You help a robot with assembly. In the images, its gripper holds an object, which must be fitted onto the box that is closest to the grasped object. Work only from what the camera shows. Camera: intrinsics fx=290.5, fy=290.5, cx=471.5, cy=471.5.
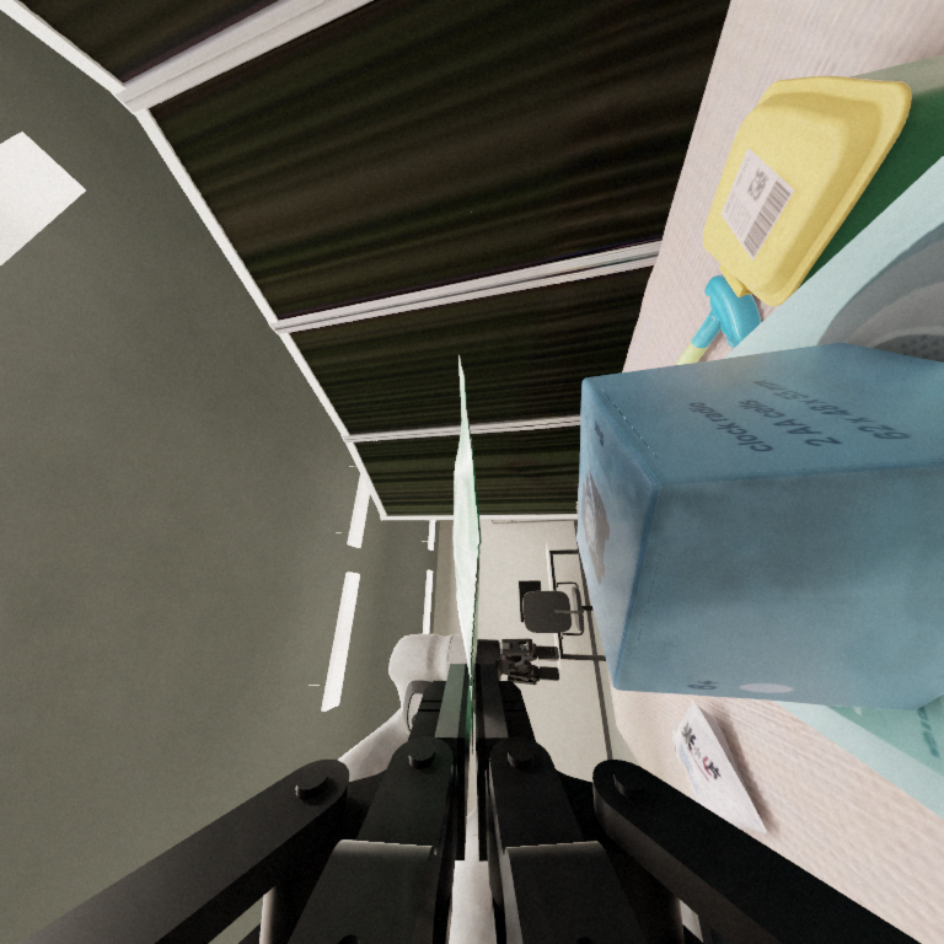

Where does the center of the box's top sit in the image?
(595, 526)
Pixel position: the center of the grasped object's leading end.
(474, 540)
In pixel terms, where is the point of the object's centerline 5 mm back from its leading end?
(460, 541)
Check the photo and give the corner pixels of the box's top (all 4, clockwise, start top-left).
(580, 376), (654, 487), (612, 692), (575, 539)
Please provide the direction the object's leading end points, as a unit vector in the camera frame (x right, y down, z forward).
[1.00, -0.02, 0.04]
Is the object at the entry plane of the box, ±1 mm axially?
No
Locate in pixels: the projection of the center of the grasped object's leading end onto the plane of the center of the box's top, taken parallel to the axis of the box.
(601, 536)
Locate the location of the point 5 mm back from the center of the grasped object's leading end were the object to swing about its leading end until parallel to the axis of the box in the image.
(461, 541)
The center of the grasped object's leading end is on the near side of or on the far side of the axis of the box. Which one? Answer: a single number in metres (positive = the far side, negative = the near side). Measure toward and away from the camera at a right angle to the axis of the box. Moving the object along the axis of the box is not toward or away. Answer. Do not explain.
-0.0077
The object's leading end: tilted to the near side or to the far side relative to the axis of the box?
Far side
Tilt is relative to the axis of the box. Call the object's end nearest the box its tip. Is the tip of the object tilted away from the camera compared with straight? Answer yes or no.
yes
